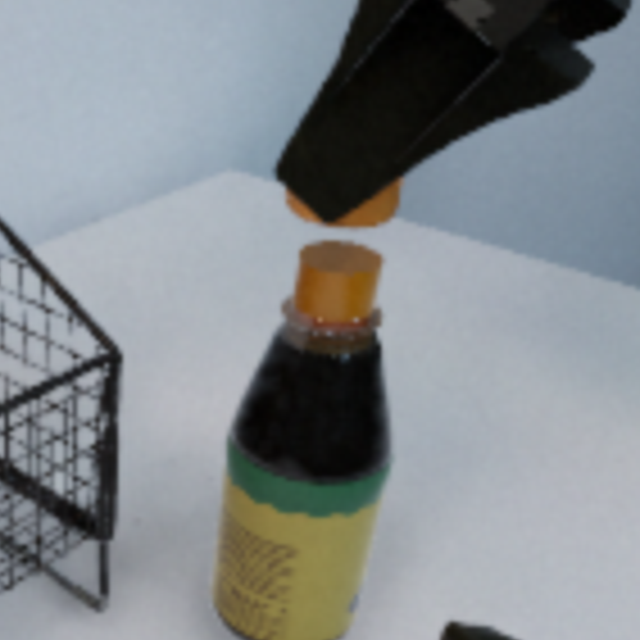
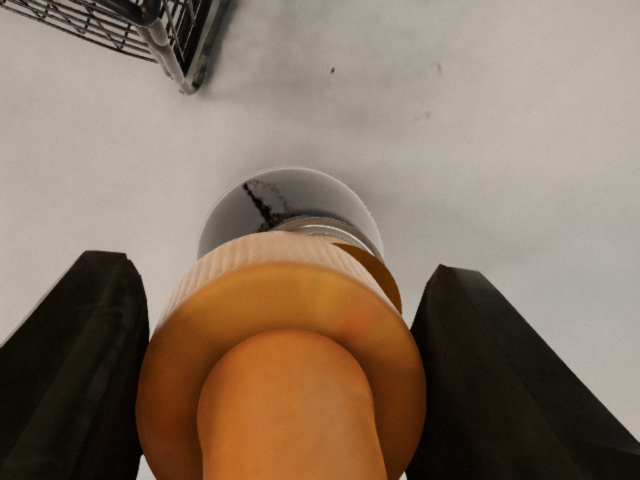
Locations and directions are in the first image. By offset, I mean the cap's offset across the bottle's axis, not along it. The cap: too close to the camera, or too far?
Too close
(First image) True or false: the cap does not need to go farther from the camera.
False
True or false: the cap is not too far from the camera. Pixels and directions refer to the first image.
True
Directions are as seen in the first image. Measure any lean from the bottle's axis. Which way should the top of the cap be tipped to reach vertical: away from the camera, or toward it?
away
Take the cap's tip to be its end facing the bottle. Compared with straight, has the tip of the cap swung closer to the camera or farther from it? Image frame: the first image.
farther
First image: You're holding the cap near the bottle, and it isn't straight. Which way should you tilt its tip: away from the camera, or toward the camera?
toward
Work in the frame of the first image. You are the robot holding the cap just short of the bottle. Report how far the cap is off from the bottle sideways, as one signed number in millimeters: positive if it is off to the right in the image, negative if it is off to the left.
-2.8 mm
